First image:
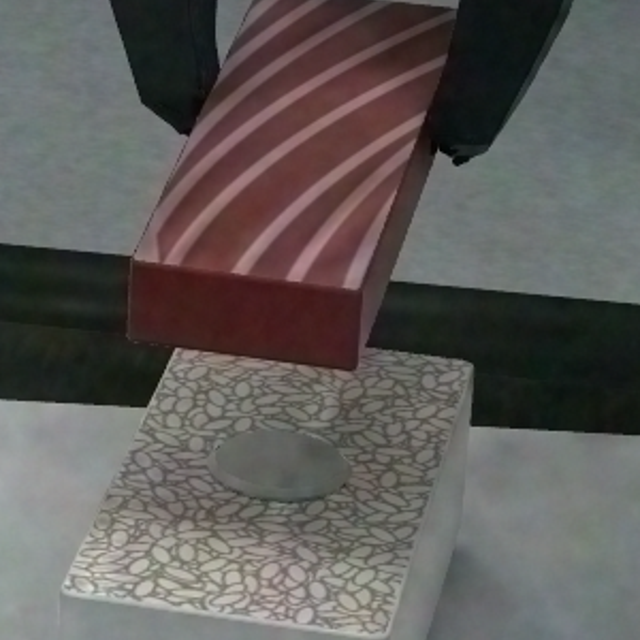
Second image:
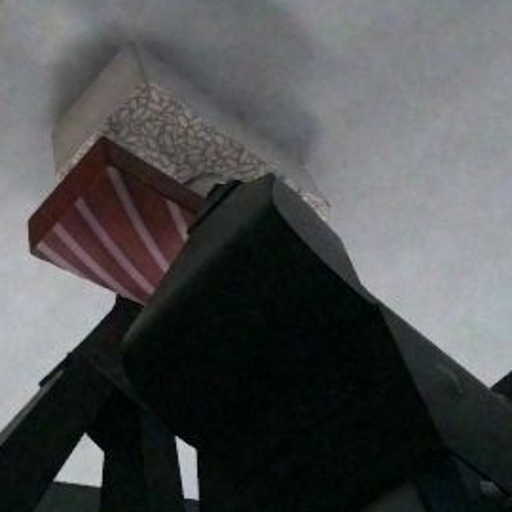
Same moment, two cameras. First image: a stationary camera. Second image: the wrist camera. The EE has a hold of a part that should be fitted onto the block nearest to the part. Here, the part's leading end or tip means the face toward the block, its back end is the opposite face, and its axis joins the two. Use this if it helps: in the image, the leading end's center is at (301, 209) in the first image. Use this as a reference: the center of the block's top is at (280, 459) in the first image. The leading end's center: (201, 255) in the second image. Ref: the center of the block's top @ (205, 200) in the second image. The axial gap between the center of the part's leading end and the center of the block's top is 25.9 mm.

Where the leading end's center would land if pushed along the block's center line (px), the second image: (176, 186)

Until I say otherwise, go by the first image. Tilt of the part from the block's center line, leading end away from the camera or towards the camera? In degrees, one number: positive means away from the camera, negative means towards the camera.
2

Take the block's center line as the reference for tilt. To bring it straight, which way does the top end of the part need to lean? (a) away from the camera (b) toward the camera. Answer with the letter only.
a
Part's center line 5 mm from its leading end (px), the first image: (303, 168)

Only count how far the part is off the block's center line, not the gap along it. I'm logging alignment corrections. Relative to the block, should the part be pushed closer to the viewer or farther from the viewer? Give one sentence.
It should be pushed closer to the viewer.
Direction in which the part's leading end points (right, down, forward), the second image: [-0.21, -0.64, 0.74]
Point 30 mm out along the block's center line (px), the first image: (298, 210)
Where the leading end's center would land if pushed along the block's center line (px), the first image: (286, 421)
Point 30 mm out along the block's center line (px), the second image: (238, 281)

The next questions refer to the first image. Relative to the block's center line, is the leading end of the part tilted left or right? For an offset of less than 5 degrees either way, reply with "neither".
neither

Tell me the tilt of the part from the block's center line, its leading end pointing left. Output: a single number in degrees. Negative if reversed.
-1

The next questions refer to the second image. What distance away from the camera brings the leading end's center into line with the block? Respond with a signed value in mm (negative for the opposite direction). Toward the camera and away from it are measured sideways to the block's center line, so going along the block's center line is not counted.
7.8

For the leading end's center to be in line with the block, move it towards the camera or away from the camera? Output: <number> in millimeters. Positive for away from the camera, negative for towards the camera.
7.8
